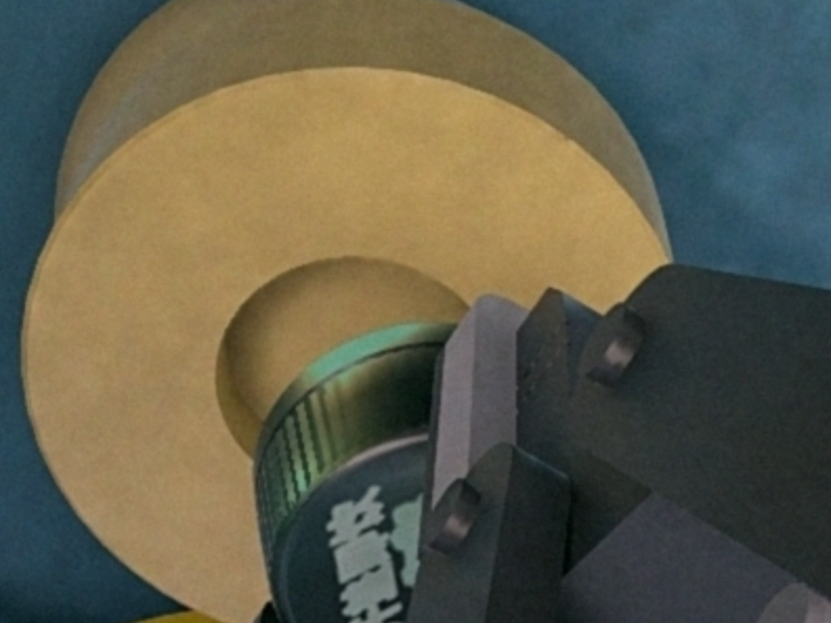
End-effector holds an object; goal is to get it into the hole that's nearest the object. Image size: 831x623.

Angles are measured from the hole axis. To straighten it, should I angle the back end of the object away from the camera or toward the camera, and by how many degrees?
Toward the camera, 3.7 degrees
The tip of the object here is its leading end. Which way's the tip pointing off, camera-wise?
Toward the camera.
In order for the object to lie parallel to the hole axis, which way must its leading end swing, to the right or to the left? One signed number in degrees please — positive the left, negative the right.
-12.4
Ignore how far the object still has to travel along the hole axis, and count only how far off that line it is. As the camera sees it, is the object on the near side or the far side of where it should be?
the near side
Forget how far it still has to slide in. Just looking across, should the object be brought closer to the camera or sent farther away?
farther away
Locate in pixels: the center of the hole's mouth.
[356, 383]
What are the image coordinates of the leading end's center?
[413, 456]
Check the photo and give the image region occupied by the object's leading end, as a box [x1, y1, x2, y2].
[252, 319, 568, 582]
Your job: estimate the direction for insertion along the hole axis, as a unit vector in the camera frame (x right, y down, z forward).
[-0.01, -0.42, 0.91]
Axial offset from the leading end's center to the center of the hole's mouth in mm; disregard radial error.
34 mm
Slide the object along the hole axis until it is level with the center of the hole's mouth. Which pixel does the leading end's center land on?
[420, 291]
